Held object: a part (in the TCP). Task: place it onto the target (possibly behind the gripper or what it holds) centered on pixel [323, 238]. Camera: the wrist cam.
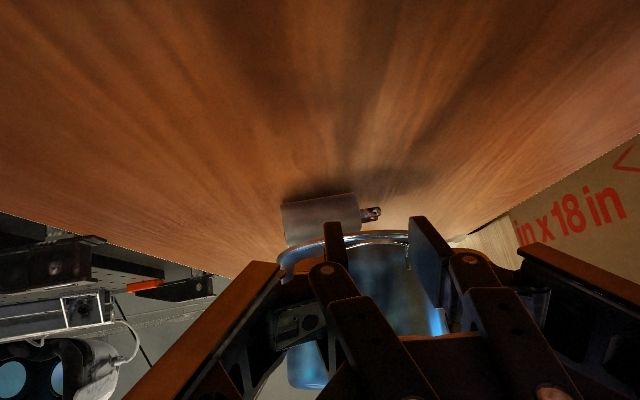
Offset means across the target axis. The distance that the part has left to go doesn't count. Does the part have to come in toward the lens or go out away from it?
out

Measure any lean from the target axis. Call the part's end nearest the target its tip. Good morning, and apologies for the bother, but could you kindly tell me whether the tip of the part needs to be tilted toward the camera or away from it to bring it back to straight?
Toward

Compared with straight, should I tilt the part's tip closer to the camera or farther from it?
Closer to the camera.

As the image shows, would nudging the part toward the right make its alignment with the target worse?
Yes
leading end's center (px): (357, 253)
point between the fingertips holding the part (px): (373, 238)
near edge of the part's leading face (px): (358, 230)
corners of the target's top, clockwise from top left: (284, 241), (363, 227), (357, 237), (287, 249)
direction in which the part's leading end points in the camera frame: [-0.08, -0.93, 0.37]
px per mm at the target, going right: 1.6
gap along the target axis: 1.49 cm
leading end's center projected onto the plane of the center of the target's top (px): (352, 229)
